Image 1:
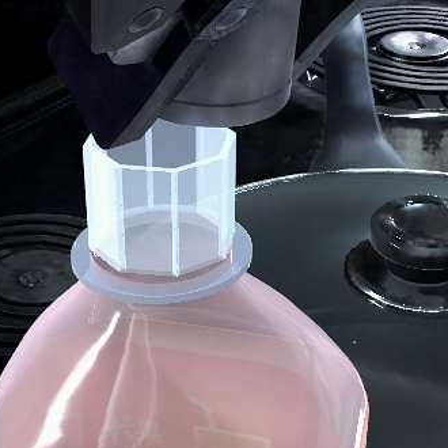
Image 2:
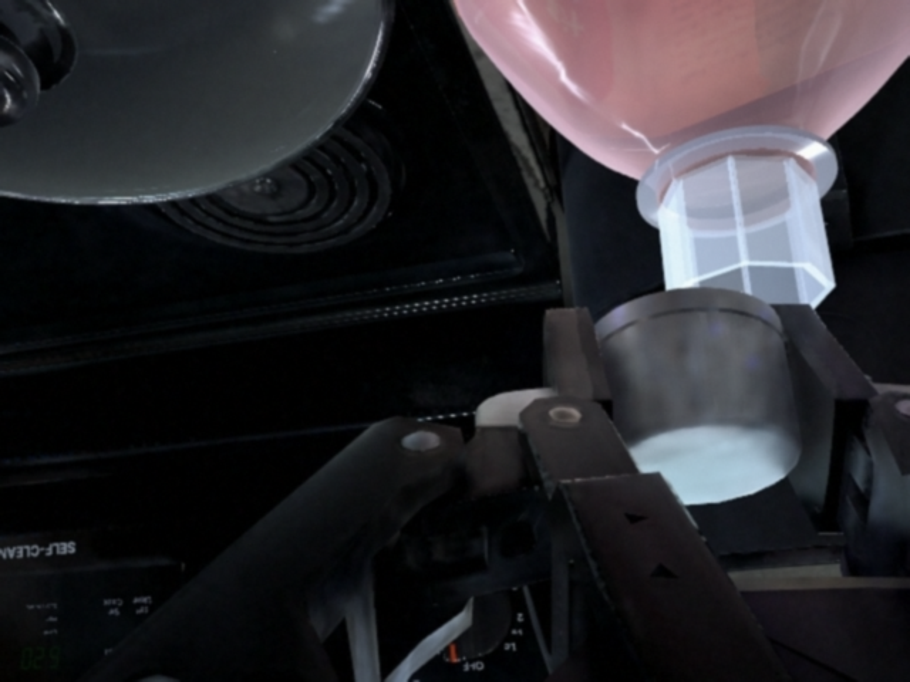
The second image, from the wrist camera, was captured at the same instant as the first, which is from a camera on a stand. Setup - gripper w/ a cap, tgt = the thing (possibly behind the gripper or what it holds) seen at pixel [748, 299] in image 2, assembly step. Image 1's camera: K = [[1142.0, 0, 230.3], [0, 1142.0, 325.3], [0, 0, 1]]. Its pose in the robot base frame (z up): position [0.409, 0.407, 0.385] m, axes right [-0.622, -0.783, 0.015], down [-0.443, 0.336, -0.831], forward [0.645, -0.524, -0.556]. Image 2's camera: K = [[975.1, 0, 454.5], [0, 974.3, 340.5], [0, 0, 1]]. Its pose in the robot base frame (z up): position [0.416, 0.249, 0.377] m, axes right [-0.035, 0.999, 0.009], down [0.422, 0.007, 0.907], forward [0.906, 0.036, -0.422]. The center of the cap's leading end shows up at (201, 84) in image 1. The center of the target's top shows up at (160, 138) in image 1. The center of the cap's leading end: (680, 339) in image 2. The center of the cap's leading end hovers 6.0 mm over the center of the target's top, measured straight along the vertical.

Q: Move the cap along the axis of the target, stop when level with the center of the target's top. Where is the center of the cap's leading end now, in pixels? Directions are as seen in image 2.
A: (676, 307)

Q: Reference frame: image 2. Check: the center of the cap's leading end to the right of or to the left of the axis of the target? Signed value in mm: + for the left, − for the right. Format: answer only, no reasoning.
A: +11.7

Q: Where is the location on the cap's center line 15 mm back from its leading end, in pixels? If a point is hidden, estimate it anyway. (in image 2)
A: (692, 419)

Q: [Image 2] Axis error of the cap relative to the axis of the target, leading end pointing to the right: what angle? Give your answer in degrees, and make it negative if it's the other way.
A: -2

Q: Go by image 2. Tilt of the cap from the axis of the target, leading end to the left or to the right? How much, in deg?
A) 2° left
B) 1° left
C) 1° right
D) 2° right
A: A

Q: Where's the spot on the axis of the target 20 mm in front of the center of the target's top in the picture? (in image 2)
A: (766, 412)

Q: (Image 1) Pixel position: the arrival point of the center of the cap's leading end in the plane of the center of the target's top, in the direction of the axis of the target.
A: (201, 116)

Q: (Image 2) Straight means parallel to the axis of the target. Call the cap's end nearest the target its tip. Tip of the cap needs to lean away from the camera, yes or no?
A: No

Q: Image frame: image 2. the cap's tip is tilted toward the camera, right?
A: no

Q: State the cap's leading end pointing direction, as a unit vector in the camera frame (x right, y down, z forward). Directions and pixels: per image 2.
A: [0.00, -0.84, 0.55]
